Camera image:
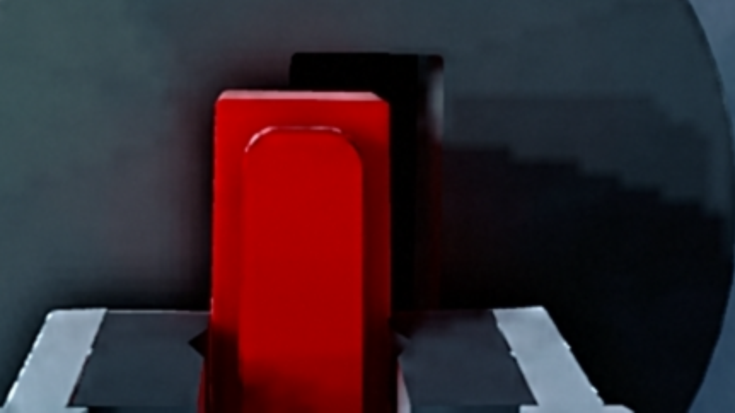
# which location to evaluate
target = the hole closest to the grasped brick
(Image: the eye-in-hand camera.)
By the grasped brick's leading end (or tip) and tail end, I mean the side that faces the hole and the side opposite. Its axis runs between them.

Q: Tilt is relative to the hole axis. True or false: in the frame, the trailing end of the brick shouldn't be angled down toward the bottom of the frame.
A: False
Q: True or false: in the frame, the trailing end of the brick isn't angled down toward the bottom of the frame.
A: True
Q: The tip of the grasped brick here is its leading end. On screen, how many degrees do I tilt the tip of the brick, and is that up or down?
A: 4°, up
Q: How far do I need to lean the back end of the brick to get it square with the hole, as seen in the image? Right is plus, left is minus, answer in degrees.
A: 10°
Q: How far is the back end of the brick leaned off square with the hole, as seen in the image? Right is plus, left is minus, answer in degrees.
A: -10°
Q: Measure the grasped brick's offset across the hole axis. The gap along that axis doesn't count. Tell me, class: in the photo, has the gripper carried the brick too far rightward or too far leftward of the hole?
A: It has carried it too far leftward.
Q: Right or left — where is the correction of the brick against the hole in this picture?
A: Right
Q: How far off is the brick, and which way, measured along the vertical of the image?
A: 3.3 mm toward the bottom
